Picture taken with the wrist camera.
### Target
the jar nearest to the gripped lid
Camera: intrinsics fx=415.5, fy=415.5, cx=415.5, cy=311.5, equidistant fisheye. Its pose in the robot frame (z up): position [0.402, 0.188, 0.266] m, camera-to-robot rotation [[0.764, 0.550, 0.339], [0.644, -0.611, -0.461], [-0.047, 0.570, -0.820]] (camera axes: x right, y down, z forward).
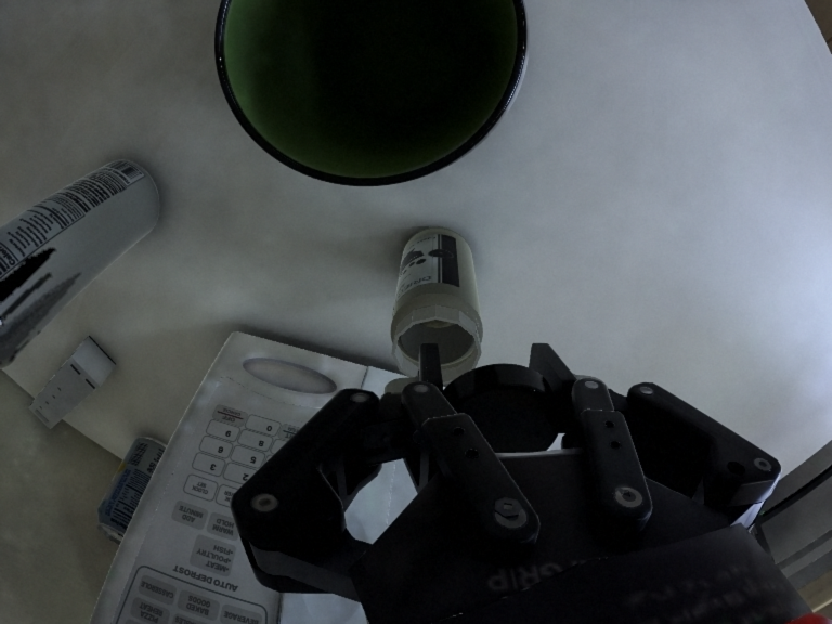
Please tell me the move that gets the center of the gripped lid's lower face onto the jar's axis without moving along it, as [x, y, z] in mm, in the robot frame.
[-14.4, -16.2, 0.0]
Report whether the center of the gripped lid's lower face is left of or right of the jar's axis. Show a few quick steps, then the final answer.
Leading end at [494, 411], jar at [436, 353]
Gap along the axis ≈ 35.5 mm
Pushed straight on, it lands at [486, 349]
Its miss has a component of 50.4 px right
Scale that way ≈ 2.33 px/mm
Offset = 50.4 / 2.33 = 21.6 mm
Final answer: Right
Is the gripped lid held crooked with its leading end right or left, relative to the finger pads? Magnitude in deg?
0°
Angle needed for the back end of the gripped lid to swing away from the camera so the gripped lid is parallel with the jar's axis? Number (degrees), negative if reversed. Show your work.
If it were straight, the gripped lid would be seen about 49° from end-on
It's seen about 45° from end-on
Its back end leans 49 - 45 = 4° towards the camera, so its leading end points away from the camera
Final answer: 4
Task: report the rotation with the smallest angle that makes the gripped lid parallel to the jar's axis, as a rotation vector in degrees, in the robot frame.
[6, 1, 0]
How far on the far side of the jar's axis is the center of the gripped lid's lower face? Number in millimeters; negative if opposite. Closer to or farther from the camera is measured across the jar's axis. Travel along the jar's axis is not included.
-0.6
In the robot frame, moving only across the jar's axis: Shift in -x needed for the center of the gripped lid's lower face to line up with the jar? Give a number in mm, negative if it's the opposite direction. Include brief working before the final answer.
Move right ≈ -21.6 mm, along [0.69, 0.73, 0.00]
Move away from the camera ≈ 0.6 mm, along [0.73, -0.69, 0.00]
x: -21.6 × 0.69 + 0.6 × 0.73 = -14.5 mm
Final answer: 14.5
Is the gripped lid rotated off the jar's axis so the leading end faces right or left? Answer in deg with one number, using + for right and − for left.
-4
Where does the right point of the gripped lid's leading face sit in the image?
[553, 404]
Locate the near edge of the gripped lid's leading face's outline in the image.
[494, 363]
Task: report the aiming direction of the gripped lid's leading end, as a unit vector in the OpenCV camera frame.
[-0.01, -0.50, 0.87]
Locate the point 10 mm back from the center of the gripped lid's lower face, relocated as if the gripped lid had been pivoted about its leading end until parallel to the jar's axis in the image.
[497, 432]
